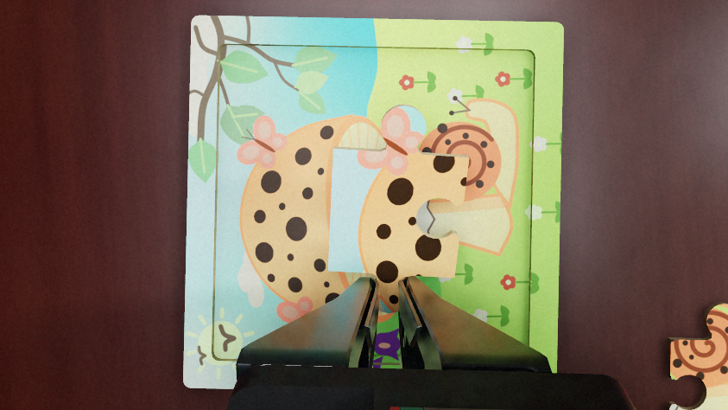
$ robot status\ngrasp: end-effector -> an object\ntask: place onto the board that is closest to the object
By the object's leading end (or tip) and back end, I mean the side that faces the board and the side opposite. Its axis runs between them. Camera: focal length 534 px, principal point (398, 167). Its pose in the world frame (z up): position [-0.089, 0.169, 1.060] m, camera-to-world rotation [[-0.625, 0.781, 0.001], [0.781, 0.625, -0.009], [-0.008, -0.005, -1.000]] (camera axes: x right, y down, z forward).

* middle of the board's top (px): (373, 204)
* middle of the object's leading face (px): (396, 212)
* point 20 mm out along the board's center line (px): (370, 208)
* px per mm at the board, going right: 2.6
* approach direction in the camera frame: [0.01, 0.00, 1.00]
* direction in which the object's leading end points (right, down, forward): [-0.03, -0.31, 0.95]
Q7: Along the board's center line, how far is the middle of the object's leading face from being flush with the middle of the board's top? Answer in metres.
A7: Unclear from nearly end-on: about 0.0350 to 0.0570 m. A side view would help.
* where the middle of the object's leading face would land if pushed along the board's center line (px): (397, 204)
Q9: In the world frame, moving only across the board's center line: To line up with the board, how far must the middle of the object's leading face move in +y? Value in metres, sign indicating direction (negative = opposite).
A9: -0.0072
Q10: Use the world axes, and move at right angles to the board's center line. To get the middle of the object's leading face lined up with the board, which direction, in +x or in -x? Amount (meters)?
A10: +x, 0.0060 m
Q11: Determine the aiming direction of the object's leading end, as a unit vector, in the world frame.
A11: [-0.22, -0.22, -0.95]
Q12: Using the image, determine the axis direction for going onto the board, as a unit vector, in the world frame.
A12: [0.00, 0.00, -1.00]
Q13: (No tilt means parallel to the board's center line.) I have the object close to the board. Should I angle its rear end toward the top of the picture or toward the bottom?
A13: Top
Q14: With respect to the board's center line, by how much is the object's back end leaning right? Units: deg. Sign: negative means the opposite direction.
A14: 2
